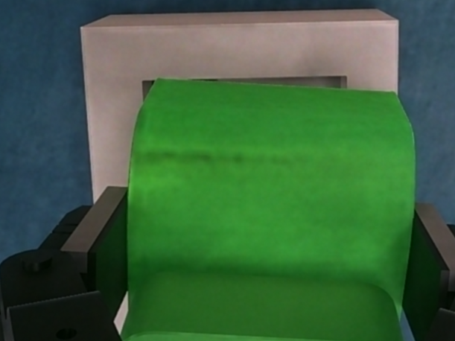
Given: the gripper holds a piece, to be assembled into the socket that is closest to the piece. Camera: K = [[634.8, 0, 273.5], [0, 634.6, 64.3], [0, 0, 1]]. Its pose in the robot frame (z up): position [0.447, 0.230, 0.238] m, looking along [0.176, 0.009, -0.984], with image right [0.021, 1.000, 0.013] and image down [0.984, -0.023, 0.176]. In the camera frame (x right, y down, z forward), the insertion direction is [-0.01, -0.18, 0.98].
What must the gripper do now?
Tilt the piece's tail end 8° to the near side, pivoting on its leading end. Twist it 5° counterclockwise, as seen from its tail end. Move the piece 7 mm left and 8 mm to the far side. Then guide it straight in.
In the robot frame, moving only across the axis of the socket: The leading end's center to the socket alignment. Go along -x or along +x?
+x
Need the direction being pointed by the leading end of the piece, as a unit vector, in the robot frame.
[-0.14, 0.02, -0.99]
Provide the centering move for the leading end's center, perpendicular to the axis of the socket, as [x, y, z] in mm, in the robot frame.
[7.1, -7.2, 0.0]
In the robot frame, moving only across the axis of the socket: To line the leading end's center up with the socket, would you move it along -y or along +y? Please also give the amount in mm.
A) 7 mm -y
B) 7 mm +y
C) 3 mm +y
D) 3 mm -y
A
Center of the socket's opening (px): [247, 175]
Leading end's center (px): [269, 190]
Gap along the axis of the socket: 31 mm
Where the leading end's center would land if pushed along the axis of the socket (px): [268, 154]
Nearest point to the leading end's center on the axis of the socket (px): [244, 215]
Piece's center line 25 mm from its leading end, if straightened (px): [270, 229]
